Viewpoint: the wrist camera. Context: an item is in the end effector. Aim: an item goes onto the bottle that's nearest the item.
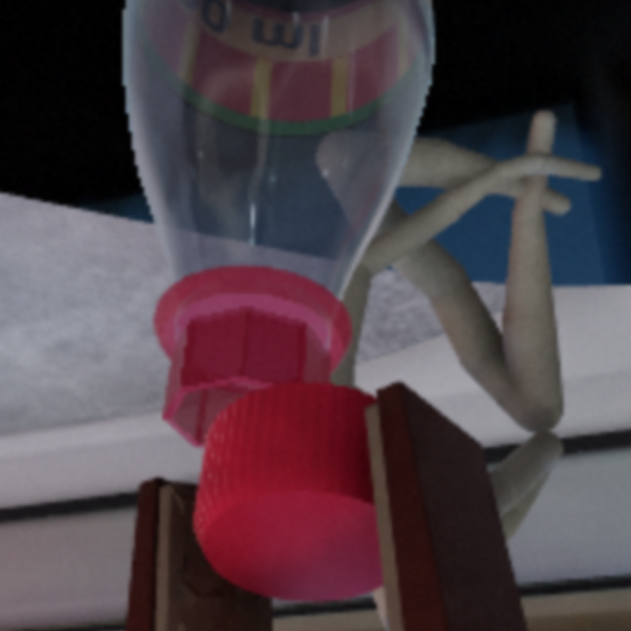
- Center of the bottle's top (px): [245, 420]
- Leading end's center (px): [312, 452]
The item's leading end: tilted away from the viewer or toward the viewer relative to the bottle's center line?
Away
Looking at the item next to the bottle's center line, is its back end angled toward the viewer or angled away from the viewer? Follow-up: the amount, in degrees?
Toward, 10°
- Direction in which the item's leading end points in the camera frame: [0.00, -0.71, 0.70]
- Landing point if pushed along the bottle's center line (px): [314, 406]
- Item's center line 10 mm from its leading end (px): [309, 511]
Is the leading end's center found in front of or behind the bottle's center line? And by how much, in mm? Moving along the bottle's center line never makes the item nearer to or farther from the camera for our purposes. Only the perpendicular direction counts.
In front, 5.6 mm
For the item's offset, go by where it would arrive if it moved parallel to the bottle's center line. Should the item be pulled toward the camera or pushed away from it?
pushed
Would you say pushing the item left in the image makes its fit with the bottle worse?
No
